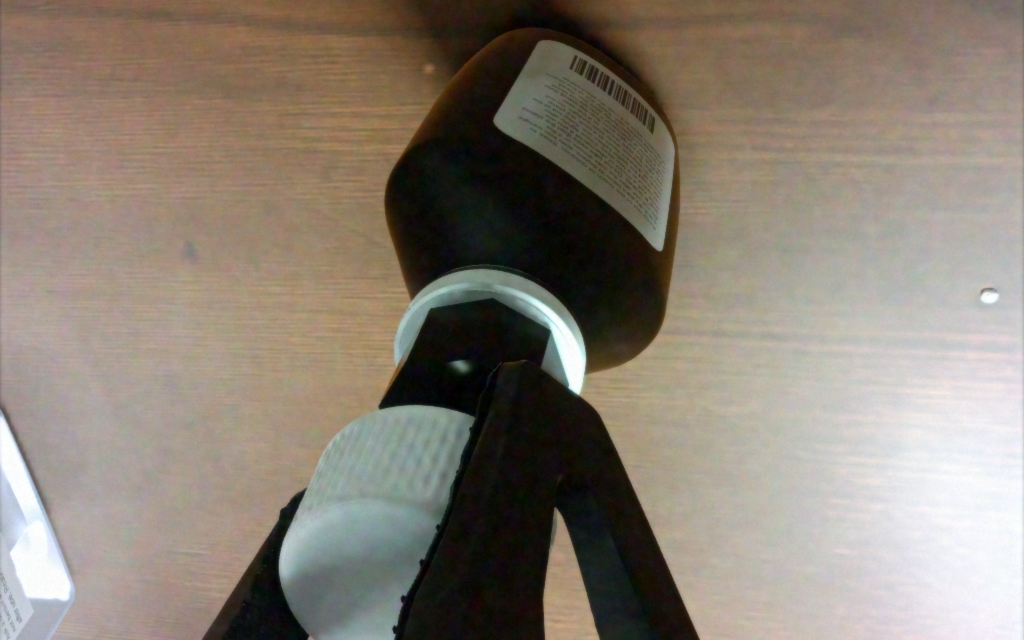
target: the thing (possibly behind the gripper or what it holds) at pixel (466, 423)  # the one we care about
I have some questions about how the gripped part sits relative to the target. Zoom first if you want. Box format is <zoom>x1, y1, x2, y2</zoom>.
<zoom>220, 150, 710, 640</zoom>
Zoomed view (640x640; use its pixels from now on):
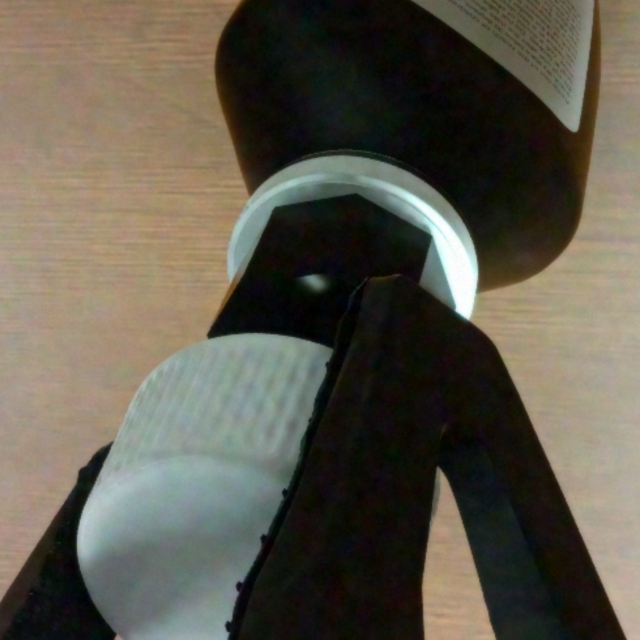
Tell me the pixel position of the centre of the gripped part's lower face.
(281,463)
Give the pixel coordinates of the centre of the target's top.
(322,357)
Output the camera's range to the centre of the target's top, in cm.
16.4 cm
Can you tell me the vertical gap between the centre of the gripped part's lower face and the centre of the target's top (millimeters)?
20
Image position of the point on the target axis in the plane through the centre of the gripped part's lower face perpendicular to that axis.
(276,484)
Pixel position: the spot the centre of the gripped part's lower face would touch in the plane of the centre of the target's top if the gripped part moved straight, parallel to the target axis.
(326,337)
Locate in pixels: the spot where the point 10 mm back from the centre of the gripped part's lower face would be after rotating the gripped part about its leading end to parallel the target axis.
(254,538)
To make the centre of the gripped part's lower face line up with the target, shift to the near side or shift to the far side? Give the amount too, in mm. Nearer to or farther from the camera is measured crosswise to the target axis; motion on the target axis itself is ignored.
3 mm to the far side
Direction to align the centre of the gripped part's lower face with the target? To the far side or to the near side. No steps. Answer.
Far side
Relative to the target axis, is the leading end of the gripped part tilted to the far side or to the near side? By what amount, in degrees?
1.2 deg to the far side
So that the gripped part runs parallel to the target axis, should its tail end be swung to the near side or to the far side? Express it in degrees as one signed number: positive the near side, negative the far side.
-1.2
